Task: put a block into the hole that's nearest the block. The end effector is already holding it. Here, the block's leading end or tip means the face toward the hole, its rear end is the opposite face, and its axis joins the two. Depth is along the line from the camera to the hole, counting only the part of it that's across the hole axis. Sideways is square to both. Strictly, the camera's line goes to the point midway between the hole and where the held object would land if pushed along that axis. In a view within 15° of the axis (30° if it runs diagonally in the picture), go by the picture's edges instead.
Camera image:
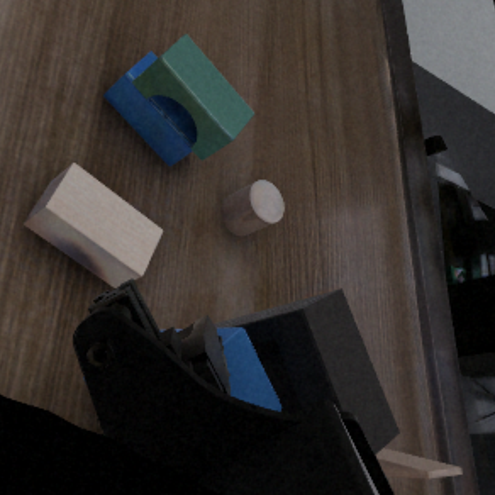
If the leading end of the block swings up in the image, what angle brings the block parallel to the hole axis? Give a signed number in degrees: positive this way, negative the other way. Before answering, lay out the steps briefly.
Leading end at (206, 364)
10 mm back along its center line: (186, 382)
If it were straight, that would be at (184, 376)
The difference has a component of 6.1 px down in the image
At about 3.09 px/mm, that's 6.1 / 3.09 = 2.0 mm
Its rear end leans asin(2.0 / 10) = 12° that way, so its leading end points up in the image
=> -12
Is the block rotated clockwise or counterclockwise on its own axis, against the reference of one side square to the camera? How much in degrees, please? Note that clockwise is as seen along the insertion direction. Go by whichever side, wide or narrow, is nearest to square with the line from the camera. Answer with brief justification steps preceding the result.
Across its leading end, its midline runs from (187, 327) to (224, 401)
Square to the camera, that would run from (180, 330) to (233, 399)
So it's rolled about 23° clockwise
=> clockwise, 23°
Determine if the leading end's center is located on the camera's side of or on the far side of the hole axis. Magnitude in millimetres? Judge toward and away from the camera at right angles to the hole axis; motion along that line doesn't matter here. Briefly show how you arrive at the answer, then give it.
Leading end at (206, 364), hole at (233, 395)
Gap along the axis ≈ 11.9 mm
Pushed straight in, it lands at (230, 352)
Its miss has a component of 16.5 px towards the camera
Scale that way ≈ 1.66 px/mm
Offset = 16.5 / 1.66 = 9.9 mm
=> camera's side, 9.9 mm
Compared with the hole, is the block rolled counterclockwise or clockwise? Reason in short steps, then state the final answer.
Across its leading end, its midline runs from (187, 327) to (224, 401)
Matched to the hole, that would run from (185, 327) to (227, 401)
So it's rolled about 7° clockwise
=> clockwise
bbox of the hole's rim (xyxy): [171, 339, 312, 441]
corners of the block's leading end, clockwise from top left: (143, 328), (244, 325), (284, 409), (176, 395)
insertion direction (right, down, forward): [0.72, -0.14, 0.68]
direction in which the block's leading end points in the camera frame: [0.67, -0.36, 0.65]
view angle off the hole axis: 54°
